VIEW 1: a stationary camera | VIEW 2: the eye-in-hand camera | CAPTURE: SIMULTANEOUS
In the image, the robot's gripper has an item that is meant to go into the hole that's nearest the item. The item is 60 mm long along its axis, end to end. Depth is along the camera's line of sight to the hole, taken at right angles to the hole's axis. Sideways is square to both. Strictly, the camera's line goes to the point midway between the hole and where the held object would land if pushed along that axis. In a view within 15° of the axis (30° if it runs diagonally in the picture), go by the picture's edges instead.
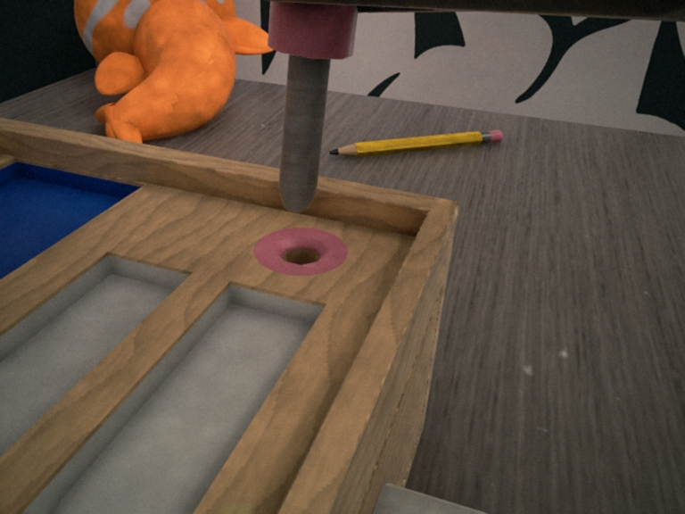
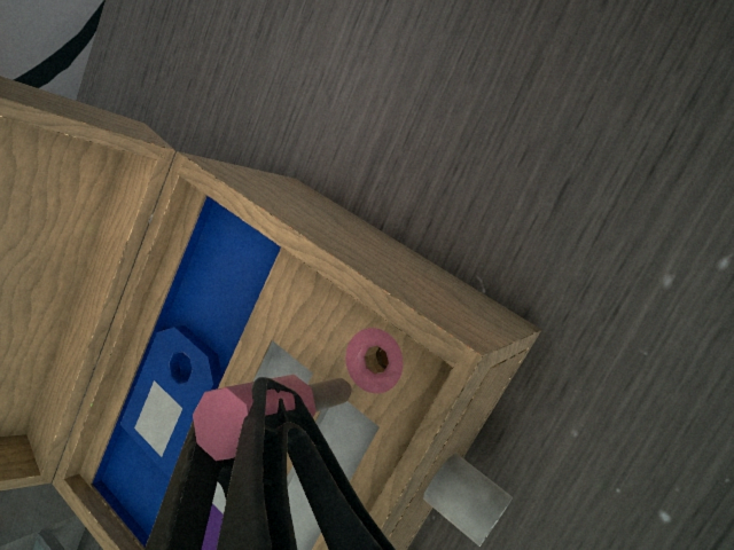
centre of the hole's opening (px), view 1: (301, 250)
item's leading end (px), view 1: (295, 208)
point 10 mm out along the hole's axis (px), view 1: (301, 212)
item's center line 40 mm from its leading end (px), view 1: (314, 6)
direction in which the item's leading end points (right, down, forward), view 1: [-0.12, 0.89, 0.43]
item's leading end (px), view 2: (344, 389)
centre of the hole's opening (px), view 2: (373, 360)
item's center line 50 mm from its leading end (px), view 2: (248, 416)
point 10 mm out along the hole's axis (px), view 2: (358, 365)
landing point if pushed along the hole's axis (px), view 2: (367, 381)
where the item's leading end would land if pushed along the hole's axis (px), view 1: (295, 266)
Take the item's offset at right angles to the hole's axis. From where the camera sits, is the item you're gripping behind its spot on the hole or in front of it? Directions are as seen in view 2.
Behind
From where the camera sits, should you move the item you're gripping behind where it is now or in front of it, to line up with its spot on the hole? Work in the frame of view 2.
In front
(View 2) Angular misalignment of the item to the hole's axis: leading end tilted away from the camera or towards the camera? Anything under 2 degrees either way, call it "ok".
away
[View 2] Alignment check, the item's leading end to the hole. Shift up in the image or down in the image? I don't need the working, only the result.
up
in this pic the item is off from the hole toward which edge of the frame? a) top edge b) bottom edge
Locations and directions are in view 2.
b
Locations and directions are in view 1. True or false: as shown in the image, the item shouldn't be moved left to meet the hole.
True
